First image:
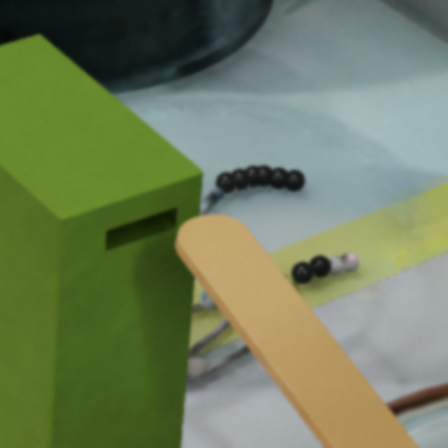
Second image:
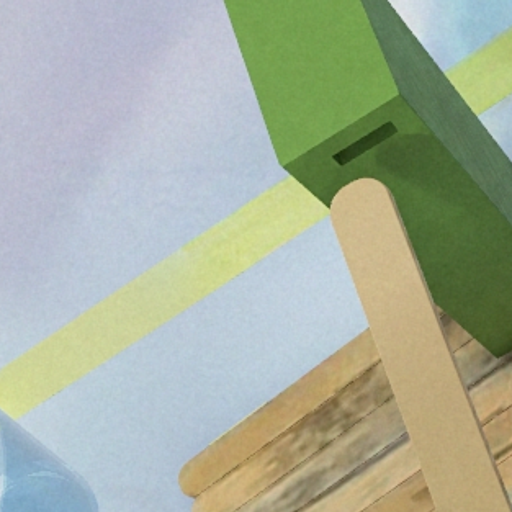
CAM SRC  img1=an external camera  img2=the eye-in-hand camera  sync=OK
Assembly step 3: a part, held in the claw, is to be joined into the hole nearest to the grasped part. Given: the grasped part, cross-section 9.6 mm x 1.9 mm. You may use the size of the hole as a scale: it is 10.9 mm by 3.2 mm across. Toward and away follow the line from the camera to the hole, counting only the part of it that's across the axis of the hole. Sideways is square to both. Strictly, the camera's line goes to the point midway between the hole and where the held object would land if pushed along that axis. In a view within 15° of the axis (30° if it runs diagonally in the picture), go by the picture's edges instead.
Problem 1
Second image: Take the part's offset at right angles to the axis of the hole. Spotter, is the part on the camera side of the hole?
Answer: Yes
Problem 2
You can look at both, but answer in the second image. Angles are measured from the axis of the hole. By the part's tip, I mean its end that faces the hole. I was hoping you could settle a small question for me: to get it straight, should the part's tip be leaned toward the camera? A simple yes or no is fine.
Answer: No
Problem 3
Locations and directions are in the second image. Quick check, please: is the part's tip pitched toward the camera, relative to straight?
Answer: Yes
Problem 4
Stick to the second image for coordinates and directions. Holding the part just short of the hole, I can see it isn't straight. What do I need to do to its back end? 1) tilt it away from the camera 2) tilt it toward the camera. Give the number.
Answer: 2
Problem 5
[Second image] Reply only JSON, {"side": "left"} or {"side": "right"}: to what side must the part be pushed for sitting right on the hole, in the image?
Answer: {"side": "right"}
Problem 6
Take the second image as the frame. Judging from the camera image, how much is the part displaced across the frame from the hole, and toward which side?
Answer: 3.9 mm toward the left
